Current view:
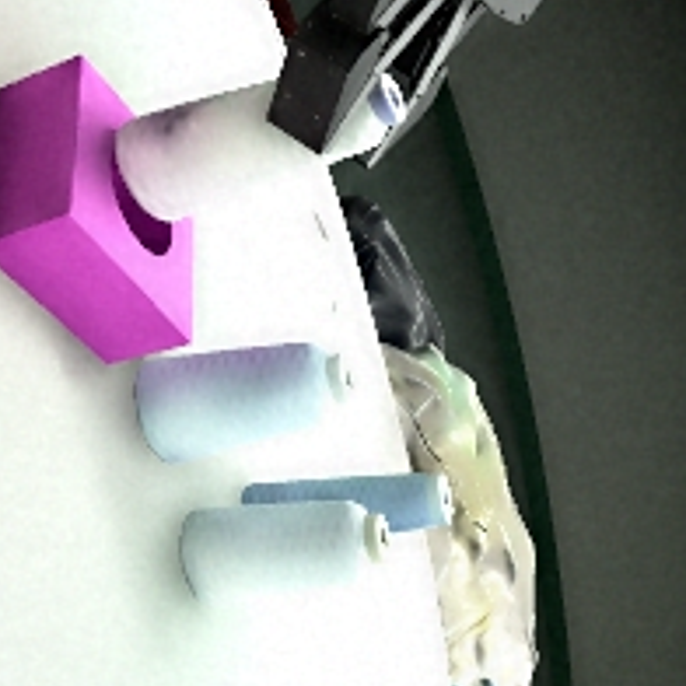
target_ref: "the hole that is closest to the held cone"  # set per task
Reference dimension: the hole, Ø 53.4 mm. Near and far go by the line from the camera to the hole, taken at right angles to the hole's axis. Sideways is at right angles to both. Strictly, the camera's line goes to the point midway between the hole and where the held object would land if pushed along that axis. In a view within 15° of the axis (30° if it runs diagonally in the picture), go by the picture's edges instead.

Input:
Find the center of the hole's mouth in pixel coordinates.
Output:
(142, 200)
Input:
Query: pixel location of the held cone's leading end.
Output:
(148, 171)
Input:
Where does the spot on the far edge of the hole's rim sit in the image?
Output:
(164, 193)
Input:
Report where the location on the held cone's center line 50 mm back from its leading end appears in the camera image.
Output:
(248, 137)
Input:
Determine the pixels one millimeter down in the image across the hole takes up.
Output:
2.2
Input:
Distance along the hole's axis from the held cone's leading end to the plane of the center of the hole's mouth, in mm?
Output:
9.7 mm
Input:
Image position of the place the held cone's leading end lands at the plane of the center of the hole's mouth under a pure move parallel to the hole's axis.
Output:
(129, 177)
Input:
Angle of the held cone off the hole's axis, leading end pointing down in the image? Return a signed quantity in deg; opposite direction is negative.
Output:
2
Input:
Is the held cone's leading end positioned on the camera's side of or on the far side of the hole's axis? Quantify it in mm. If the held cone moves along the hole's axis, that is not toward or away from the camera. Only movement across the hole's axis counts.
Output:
Can't tell exactly from this view: somewhere between 9.0 mm to the camera's side and 8.0 mm to the far side. A closer look or another angle would help.
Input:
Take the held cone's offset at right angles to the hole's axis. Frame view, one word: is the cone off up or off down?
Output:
up
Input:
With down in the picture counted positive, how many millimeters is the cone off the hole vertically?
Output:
-11.7 mm
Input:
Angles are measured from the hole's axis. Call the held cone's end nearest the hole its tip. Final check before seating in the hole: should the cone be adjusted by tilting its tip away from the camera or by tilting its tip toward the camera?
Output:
It should be adjusted by tilting its tip 8° toward the camera.
